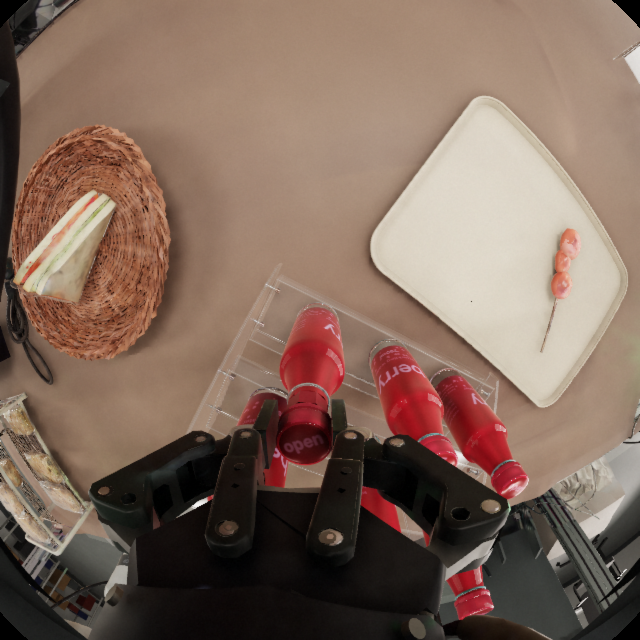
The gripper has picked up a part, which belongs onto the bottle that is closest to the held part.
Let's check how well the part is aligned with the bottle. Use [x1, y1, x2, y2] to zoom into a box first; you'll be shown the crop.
[270, 360, 370, 460]
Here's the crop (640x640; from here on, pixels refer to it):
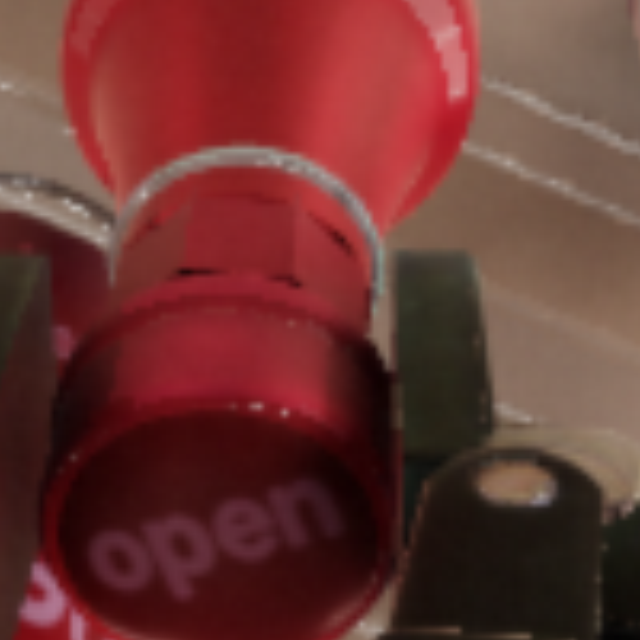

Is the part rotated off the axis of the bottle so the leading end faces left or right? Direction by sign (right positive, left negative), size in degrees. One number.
-1

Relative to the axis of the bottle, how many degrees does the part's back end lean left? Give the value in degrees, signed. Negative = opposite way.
-1

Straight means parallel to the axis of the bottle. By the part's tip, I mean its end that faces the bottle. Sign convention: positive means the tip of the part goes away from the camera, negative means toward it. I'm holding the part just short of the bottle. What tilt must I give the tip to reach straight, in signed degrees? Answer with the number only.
-5

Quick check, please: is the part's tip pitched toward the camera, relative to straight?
No
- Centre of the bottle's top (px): [231, 381]
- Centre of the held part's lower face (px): [228, 425]
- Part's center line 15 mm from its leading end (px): [219, 526]
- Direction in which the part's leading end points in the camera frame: [0.00, -0.20, 0.98]
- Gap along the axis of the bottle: 5.7 mm
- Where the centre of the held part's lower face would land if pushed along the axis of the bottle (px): [232, 387]
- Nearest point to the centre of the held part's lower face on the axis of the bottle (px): [226, 419]
